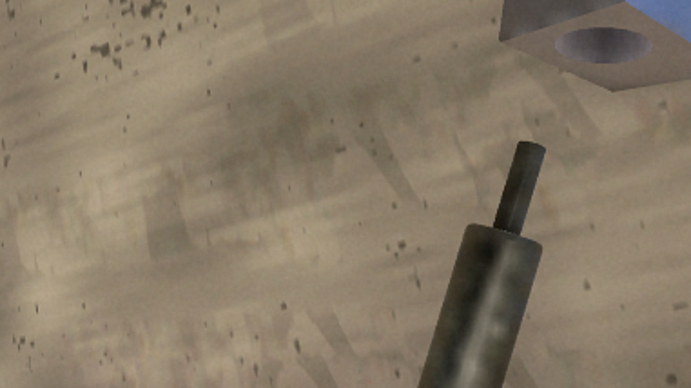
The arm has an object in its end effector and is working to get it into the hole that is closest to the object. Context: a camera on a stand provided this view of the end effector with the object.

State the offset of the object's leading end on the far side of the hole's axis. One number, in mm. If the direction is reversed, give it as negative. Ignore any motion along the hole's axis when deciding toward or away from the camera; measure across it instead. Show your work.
Leading end at (532, 145), hole at (602, 47)
Gap along the axis ≈ 25.3 mm
Pushed straight in, it lands at (544, 54)
Its miss has a component of 10.0 px further from the camera
Scale that way ≈ 1.42 px/mm
Offset = 10.0 / 1.42 = 7.0 mm
Answer: 7.0
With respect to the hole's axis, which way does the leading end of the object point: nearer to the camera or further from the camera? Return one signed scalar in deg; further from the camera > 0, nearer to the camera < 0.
3
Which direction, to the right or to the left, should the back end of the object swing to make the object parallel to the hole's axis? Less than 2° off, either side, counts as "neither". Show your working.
Leading end at (532, 145)
50 mm back along its center line: (479, 320)
If it were straight, that would be at (508, 325)
The difference has a component of 28.8 px to the left
At about 3.68 px/mm, that's 28.8 / 3.68 = 7.8 mm
Its back end leans asin(7.8 / 50) = 9° that way, so its leading end points to the right
Answer: right
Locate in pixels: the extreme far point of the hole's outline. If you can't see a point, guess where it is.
(597, 63)
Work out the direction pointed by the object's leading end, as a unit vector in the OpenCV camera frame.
[0.29, -0.96, 0.02]
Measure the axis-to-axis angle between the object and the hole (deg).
9°
